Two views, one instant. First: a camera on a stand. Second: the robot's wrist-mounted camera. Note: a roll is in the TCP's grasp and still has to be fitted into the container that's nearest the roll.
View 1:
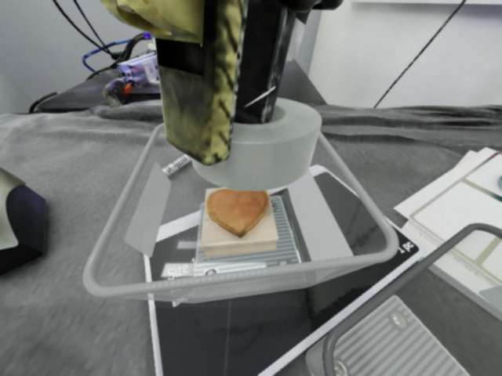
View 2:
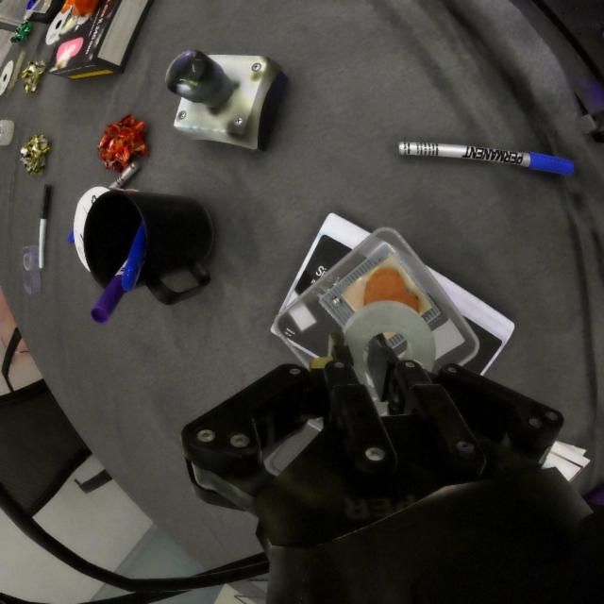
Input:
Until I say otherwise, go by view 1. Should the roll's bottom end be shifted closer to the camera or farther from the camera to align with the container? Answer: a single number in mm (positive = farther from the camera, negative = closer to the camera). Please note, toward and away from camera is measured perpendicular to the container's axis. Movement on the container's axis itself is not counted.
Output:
-3
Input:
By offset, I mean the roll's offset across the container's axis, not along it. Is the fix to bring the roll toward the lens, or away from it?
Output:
Toward the lens, 3 mm.
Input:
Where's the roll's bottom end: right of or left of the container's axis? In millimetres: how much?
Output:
right, 6 mm
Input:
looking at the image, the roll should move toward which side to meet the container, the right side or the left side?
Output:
the left side
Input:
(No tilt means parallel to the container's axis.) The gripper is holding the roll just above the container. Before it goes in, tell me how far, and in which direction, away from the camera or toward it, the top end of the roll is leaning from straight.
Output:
7 degrees, away from the camera
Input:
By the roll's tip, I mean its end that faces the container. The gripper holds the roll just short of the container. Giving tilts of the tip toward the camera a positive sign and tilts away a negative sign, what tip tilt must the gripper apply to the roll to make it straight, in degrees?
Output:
-7°
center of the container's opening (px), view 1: (240, 164)
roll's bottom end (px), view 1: (251, 153)
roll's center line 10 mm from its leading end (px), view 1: (251, 133)
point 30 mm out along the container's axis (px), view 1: (235, 97)
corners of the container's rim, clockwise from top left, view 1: (160, 122), (304, 113), (404, 249), (77, 291)
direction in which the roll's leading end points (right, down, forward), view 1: [-0.01, 0.76, 0.65]
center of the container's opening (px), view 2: (376, 337)
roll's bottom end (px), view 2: (385, 344)
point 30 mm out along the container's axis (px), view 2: (373, 358)
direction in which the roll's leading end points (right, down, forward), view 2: [0.16, -0.20, 0.97]
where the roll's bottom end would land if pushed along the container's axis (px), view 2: (385, 342)
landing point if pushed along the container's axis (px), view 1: (251, 159)
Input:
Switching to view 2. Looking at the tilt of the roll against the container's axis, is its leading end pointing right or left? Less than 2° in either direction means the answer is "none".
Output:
left
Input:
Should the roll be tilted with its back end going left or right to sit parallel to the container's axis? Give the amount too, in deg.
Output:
left, 6°
